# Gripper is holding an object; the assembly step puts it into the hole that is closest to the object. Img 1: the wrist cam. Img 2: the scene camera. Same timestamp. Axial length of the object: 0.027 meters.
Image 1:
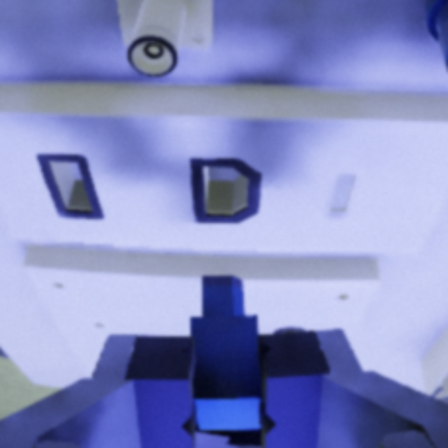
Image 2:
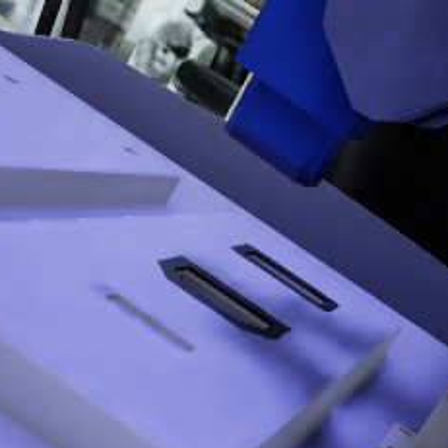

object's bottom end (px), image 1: [223, 295]
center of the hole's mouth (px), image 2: [221, 297]
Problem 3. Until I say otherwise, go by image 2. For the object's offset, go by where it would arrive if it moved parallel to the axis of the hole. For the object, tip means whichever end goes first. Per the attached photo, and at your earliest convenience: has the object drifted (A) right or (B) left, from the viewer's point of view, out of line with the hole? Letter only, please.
B
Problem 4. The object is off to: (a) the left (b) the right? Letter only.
a
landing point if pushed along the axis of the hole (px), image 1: [227, 205]
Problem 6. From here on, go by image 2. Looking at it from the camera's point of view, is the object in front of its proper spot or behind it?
behind
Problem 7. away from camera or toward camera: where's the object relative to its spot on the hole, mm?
away from camera, 0.9 mm
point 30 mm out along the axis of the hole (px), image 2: [311, 142]
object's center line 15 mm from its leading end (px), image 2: [316, 76]
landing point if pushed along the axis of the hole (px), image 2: [198, 283]
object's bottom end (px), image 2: [269, 158]
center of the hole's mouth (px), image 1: [225, 193]
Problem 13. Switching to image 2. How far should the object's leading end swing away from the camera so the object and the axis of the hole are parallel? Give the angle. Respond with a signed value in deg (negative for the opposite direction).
-4.5
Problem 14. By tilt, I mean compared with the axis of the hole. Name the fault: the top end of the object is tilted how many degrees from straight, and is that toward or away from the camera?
4.5 degrees toward the camera
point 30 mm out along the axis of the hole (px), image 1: [220, 310]
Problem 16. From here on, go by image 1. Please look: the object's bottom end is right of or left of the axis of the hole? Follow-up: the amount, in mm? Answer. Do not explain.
right, 0.6 mm
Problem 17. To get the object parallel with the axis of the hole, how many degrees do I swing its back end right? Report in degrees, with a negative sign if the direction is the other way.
-4.1
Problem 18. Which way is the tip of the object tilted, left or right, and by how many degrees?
Left, 4.1 degrees
